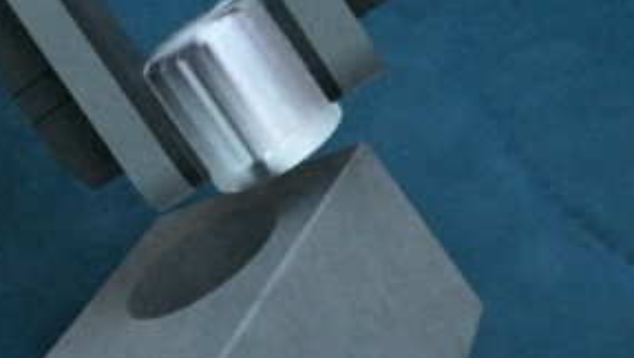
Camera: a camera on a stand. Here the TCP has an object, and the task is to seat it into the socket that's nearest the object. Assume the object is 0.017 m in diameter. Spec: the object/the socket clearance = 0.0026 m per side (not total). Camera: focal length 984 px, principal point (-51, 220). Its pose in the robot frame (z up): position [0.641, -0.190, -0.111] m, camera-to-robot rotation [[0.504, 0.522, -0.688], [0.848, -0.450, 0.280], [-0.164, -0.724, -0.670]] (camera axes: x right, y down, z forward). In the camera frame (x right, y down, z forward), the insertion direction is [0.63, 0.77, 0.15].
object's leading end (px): (277, 148)
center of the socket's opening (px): (199, 260)
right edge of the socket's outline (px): (275, 208)
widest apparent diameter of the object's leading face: 146 px
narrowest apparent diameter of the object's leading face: 45 px
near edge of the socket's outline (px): (214, 290)

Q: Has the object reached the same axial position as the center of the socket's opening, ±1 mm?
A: no
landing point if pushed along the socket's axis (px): (303, 183)

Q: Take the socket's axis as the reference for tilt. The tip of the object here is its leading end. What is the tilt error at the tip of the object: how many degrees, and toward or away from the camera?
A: 2° away from the camera

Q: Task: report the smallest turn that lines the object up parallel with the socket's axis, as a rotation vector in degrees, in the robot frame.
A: [0, -2, -1]

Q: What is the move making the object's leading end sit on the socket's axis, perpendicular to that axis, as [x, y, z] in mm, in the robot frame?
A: [-2.6, -14.1, -6.3]
